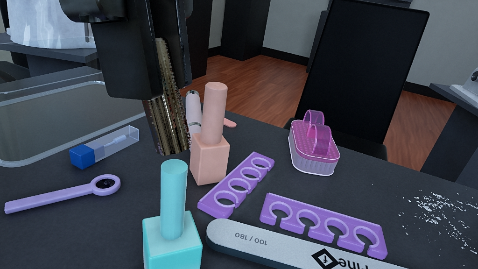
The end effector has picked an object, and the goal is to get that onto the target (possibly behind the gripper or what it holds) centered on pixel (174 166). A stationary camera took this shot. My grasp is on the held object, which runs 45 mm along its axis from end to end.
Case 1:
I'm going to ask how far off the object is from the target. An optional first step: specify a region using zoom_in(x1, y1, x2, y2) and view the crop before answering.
zoom_in(100, 90, 210, 200)
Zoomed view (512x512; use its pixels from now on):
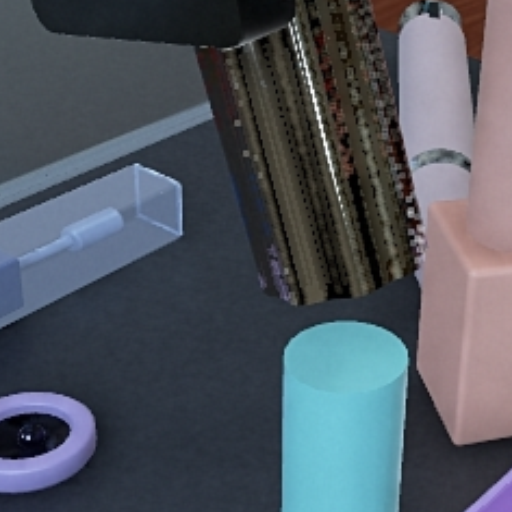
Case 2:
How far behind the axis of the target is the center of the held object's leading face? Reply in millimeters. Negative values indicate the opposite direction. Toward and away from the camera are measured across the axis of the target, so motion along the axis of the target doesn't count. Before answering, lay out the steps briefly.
Lower end at [347, 269], target at [346, 355]
Gap along the axis ≈ 10.1 mm
Pushed straight on, it lands at [344, 357]
Its miss has a component of 2.0 px toward the viewer
Scale that way ≈ 6.11 px/mm
Offset = 2.0 / 6.11 = 0.3 mm
=> -0.3
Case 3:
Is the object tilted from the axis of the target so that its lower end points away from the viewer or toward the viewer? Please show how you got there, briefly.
If it were straight, the object would be seen about 58° from end-on
It's seen about 70° from end-on
Its upper end leans 70 - 58 = 12° away from the viewer, so its lower end points toward the viewer
=> Toward
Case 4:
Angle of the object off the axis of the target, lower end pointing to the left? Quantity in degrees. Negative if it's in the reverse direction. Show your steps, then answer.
Lower end at [347, 269]
20 mm back along its center line: [293, 61]
If it were straight, that would be at [355, 70]
The difference has a component of 63.2 px to the left
At about 11.86 px/mm, that's 63.2 / 11.86 = 5.3 mm
Its upper end leans asin(5.3 / 20) = 15° that way, so its lower end points to the right
=> -15
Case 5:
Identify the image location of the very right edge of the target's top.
[409, 356]
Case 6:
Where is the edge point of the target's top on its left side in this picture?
[282, 355]
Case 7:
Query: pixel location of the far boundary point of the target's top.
[347, 320]
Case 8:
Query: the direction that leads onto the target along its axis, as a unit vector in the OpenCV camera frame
[-0.14, 0.87, 0.47]
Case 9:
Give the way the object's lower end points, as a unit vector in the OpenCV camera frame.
[0.16, 0.93, 0.34]
